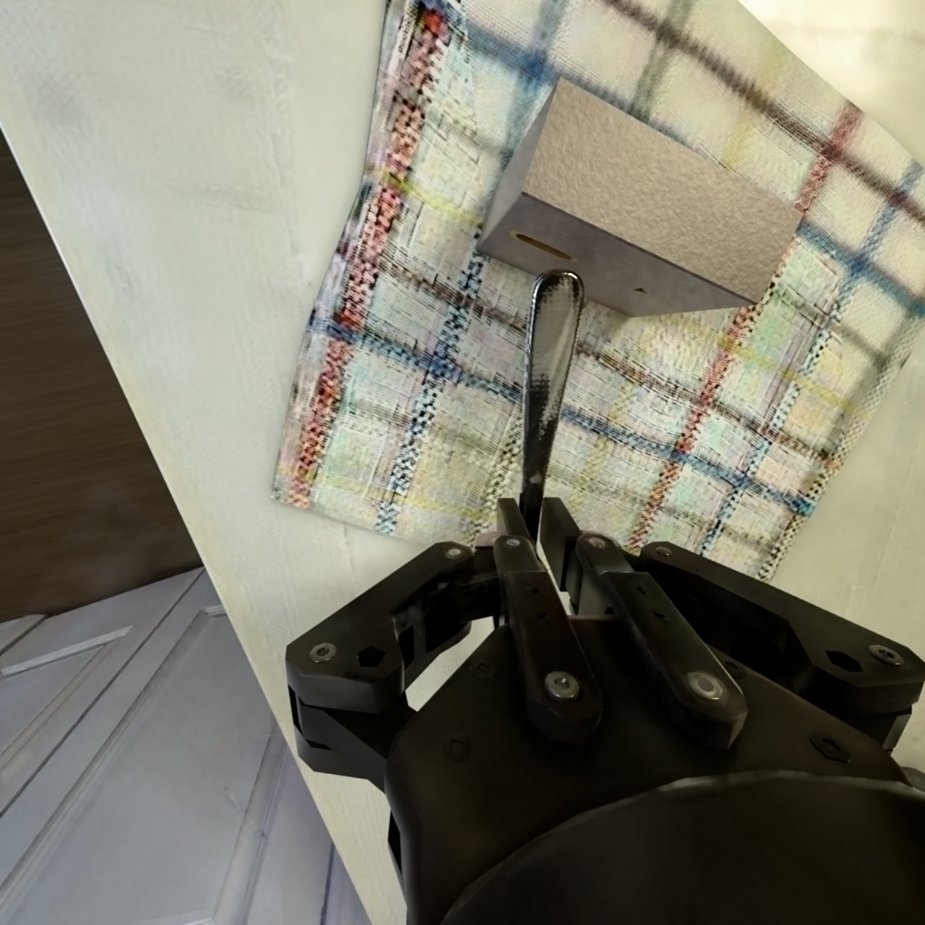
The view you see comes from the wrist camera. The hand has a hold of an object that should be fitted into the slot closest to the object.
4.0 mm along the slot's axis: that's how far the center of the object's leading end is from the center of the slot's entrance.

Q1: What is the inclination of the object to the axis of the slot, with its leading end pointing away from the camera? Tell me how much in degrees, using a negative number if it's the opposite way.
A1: -9
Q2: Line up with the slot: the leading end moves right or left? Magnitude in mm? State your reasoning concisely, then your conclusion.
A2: Leading end at (561, 268), slot at (544, 247)
Gap along the axis ≈ 4.0 mm
Pushed straight in, it lands at (565, 256)
Its miss has a component of 23.5 px right
Scale that way ≈ 3.02 px/mm
Offset = 23.5 / 3.02 = 7.8 mm
Answer: Left, 7.8 mm
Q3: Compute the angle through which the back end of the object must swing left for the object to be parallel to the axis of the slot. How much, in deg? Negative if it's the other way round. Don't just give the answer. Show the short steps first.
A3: Leading end at (561, 268)
50 mm back along its center line: (541, 413)
If it were straight, that would be at (508, 409)
The difference has a component of 34.0 px right
At about 2.68 px/mm, that's 34.0 / 2.68 = 12.7 mm
Its back end leans asin(12.7 / 50) = 15° that way, so its leading end points left
Answer: 15
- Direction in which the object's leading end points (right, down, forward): [0.06, -0.93, -0.37]
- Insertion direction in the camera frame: [0.33, -0.92, -0.24]
